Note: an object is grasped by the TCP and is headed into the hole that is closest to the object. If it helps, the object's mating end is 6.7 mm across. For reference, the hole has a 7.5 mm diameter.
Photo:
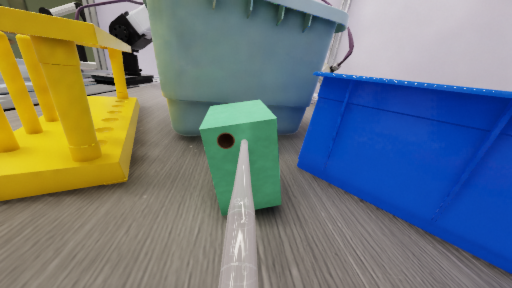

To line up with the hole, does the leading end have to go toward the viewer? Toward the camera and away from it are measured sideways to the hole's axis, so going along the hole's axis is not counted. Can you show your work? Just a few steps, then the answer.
Leading end at (244, 142), hole at (225, 140)
Gap along the axis ≈ 0.9 mm
Pushed straight in, it lands at (244, 141)
Its miss has a component of 2.0 px away from the viewer
Scale that way ≈ 1.91 px/mm
Offset = 2.0 / 1.91 = 1.0 mm
Final answer: Yes
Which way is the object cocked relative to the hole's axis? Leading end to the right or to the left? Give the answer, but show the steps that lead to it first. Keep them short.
Leading end at (244, 142)
50 mm back along its center line: (240, 242)
If it were straight, that would be at (262, 231)
The difference has a component of 22.9 px to the left
At about 4.51 px/mm, that's 22.9 / 4.51 = 5.1 mm
Its rear end leans asin(5.1 / 50) = 6° that way, so its leading end points to the right
Final answer: Right
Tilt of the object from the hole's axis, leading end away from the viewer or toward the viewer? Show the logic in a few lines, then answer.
If it were straight, the object would be seen about 24° from end-on
It's seen about 27° from end-on
Its rear end leans 27 - 24 = 3° away from the viewer, so its leading end points toward the viewer
Final answer: Toward
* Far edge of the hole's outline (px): (226, 147)
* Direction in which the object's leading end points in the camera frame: [-0.04, -0.46, 0.89]
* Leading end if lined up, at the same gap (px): (225, 141)
